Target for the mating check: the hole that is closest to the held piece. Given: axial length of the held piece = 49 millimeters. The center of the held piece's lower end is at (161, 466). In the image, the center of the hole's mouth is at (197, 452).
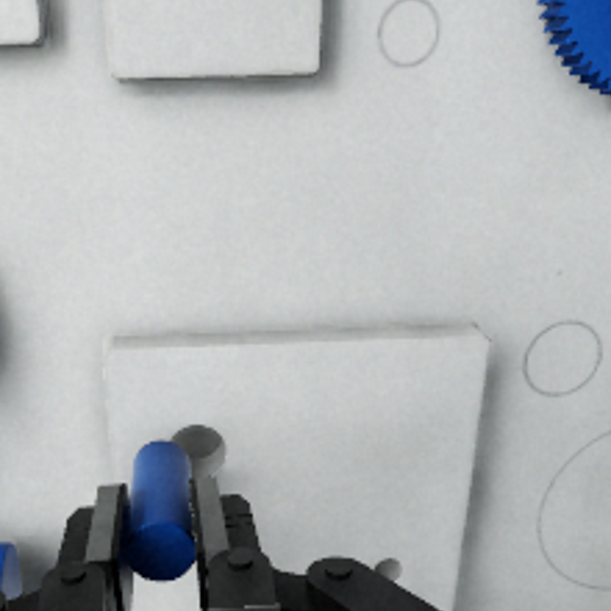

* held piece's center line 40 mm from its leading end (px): (161, 534)
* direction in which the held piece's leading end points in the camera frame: [-0.05, -0.43, 0.90]
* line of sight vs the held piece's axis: 24°
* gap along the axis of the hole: 3 mm
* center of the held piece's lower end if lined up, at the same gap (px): (197, 456)
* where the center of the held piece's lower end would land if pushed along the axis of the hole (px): (161, 461)
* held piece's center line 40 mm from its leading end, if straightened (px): (159, 538)
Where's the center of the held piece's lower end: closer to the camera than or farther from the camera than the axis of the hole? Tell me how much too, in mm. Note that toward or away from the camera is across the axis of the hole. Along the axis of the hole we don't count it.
farther, 3 mm
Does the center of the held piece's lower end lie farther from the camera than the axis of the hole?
yes
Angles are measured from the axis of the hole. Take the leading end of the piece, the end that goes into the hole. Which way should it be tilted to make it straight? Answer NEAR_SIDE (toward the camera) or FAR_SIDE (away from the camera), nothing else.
NEAR_SIDE
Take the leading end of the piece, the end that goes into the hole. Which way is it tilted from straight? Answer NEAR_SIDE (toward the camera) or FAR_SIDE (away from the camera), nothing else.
FAR_SIDE
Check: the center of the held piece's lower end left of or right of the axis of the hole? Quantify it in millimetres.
left, 10 mm
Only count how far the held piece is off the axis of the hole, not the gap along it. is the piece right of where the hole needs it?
no
